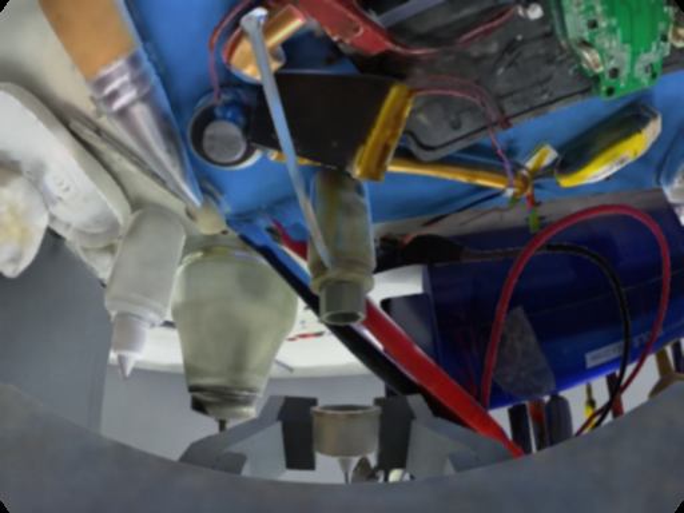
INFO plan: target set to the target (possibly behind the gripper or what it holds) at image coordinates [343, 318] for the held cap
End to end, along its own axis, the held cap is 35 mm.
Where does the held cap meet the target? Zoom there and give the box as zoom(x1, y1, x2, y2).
zoom(220, 243, 490, 513)
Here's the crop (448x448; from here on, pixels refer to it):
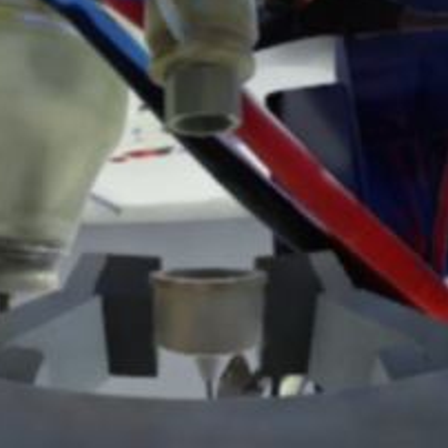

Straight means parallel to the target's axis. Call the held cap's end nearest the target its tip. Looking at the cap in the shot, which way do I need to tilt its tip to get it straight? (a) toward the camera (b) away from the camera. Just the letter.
b

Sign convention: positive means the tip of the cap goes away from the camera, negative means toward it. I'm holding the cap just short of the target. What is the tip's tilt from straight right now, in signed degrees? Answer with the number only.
-7

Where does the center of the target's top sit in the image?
(204, 124)

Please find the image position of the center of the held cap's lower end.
(207, 274)

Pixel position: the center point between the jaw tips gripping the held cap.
(207, 283)

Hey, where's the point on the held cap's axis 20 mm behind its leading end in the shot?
(208, 383)

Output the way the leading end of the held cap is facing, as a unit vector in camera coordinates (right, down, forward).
[-0.01, -0.92, 0.39]

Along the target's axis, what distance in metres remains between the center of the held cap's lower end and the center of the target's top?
0.0263 m

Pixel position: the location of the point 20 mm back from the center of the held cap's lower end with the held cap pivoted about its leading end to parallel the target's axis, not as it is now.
(211, 387)

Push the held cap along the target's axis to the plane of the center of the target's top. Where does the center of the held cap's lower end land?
(203, 127)
